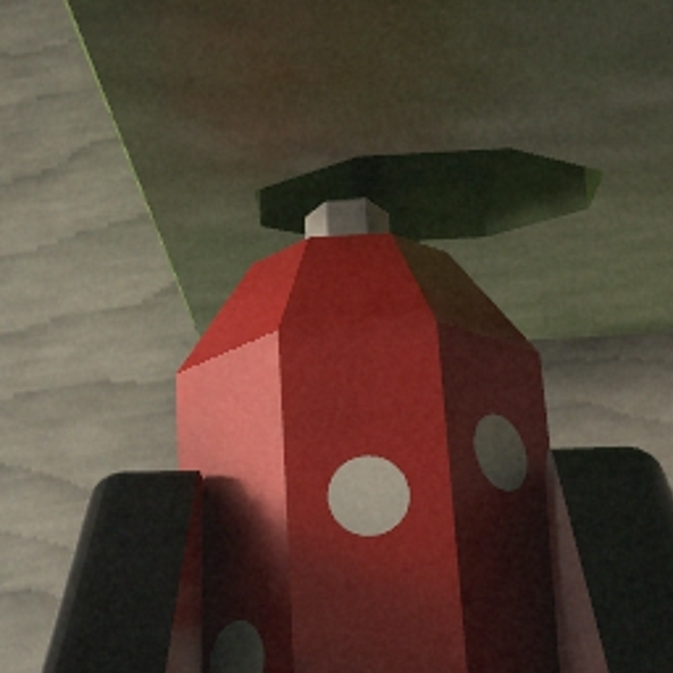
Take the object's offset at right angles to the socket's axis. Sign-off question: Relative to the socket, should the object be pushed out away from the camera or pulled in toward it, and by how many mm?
Out away from the camera, 3.3 mm
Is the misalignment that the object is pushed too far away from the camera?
No
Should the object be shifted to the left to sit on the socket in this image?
No
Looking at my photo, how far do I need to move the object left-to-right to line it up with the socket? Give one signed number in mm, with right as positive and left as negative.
+5.4 mm
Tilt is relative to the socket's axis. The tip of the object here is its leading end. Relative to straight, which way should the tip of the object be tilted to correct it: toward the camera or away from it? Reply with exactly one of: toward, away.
toward
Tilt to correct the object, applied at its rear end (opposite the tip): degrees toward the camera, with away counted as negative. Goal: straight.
-9°
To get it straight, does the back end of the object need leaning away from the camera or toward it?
Away from the camera
